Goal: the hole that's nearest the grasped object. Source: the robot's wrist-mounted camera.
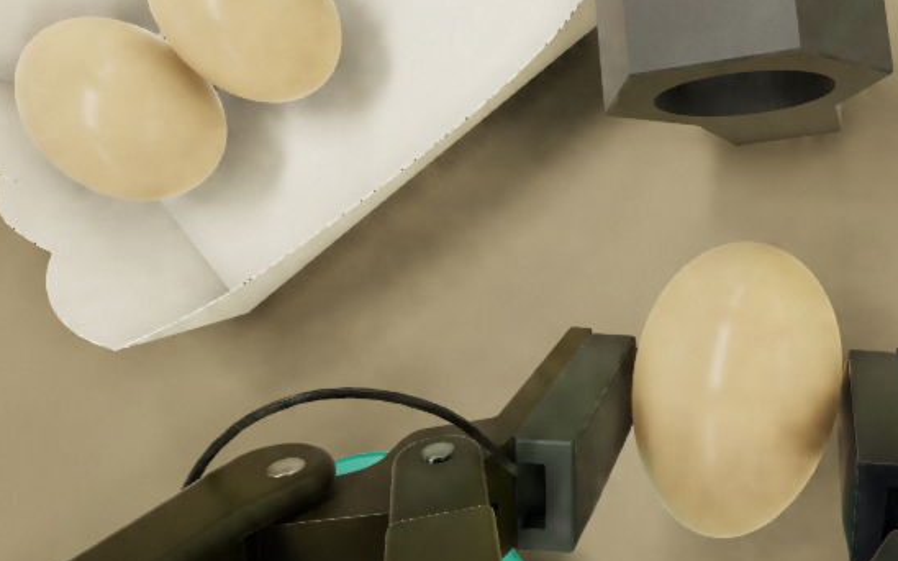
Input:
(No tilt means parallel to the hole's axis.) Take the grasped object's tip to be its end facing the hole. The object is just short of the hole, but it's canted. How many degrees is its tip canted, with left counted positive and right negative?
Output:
-14.8°
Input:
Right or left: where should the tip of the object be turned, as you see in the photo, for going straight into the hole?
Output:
left
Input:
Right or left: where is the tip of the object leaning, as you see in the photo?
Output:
right
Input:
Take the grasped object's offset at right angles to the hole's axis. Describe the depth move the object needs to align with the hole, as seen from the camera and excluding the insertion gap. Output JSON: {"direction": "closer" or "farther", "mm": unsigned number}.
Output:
{"direction": "farther", "mm": 13.1}
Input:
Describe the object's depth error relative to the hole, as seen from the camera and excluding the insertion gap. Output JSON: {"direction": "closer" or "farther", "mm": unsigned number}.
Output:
{"direction": "closer", "mm": 13.1}
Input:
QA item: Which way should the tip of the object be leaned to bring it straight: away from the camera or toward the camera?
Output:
The tip should be leaned 9.0° away from the camera.
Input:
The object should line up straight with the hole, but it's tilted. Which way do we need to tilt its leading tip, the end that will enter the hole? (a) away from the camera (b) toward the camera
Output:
a
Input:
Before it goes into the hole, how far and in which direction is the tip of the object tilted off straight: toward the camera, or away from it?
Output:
9.0° toward the camera
